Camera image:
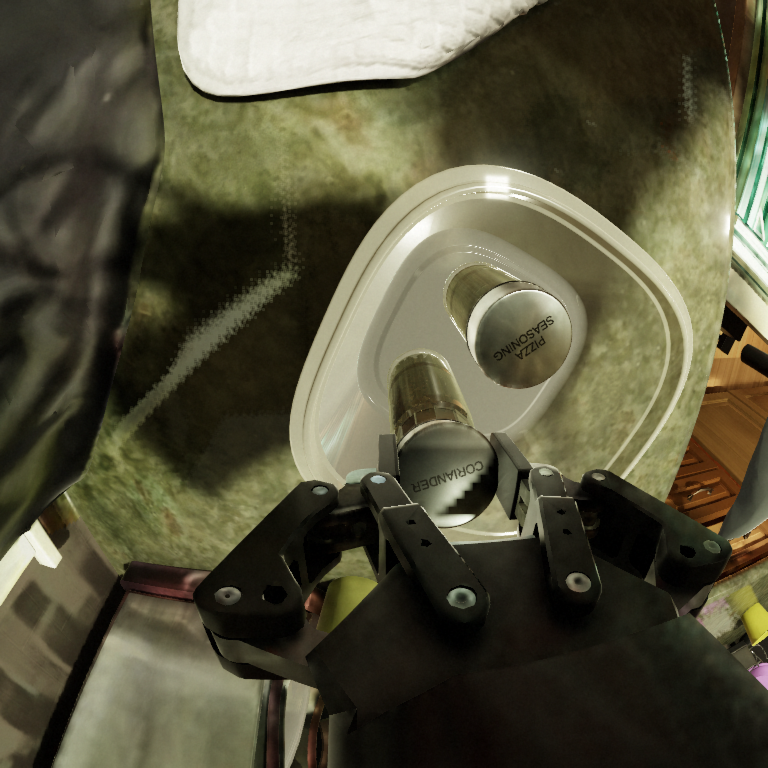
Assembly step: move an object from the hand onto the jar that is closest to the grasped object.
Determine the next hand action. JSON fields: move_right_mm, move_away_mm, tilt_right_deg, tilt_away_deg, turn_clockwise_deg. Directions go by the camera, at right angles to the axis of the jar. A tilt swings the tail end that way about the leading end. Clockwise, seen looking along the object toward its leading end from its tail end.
{"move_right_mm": 0.0, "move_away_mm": -0.1, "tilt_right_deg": -7, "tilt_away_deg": 28, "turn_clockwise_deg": 0}
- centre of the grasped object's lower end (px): (441, 470)
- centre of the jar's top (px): (437, 452)
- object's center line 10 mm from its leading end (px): (445, 474)
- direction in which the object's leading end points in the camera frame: [-0.02, 0.06, 1.00]
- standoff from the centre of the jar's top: 13.4 mm
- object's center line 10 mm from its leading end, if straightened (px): (444, 485)
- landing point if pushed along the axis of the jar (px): (437, 452)
